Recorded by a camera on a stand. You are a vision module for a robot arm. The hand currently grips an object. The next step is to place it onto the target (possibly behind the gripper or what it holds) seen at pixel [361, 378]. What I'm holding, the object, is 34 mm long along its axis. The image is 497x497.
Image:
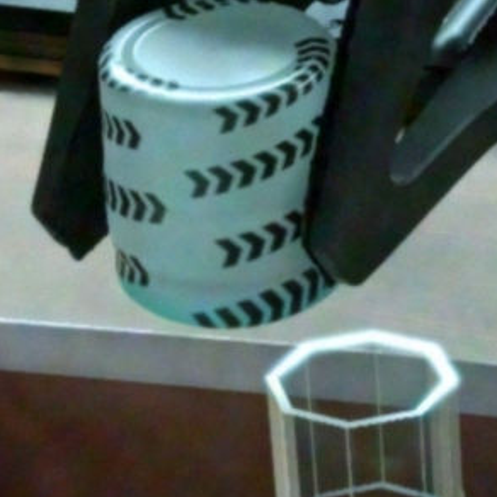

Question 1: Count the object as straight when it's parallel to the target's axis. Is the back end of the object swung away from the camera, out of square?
No
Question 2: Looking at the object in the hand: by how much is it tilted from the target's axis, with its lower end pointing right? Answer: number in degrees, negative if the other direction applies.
-1
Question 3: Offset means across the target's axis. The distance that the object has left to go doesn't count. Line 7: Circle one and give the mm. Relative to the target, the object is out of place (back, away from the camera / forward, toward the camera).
Back, away from the camera, 4.8 mm
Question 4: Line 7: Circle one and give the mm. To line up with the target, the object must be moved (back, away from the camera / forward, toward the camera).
Forward, toward the camera, 4.8 mm
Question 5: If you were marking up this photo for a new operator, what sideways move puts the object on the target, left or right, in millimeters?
Right, 16.2 mm
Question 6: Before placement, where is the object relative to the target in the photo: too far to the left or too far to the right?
It's too far to the left.
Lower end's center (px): [234, 266]
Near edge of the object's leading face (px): [236, 333]
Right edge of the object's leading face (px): [352, 258]
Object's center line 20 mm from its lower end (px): [225, 139]
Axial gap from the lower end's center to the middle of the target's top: 16.5 mm
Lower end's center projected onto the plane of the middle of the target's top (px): [244, 371]
